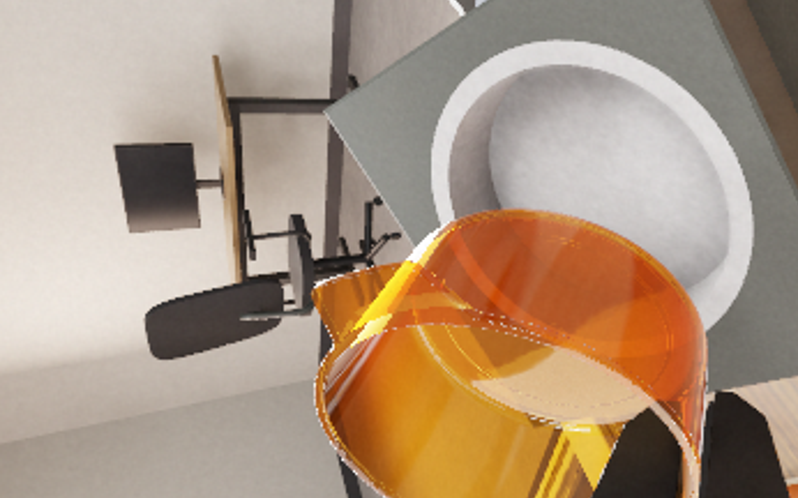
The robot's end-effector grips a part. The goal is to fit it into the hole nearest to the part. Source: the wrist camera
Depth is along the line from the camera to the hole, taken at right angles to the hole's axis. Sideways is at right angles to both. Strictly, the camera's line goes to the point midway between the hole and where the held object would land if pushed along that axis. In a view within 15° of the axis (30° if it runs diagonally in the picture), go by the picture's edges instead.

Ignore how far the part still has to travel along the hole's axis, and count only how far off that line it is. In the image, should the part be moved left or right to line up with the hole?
Left
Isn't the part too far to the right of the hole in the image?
Yes
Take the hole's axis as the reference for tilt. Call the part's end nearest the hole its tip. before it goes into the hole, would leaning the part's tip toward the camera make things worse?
yes
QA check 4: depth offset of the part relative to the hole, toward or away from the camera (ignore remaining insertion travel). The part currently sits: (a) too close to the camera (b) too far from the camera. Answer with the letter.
b
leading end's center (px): (553, 329)
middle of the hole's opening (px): (579, 216)
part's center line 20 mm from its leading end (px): (529, 390)
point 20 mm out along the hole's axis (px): (546, 251)
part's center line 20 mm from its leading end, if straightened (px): (516, 378)
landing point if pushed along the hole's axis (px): (585, 285)
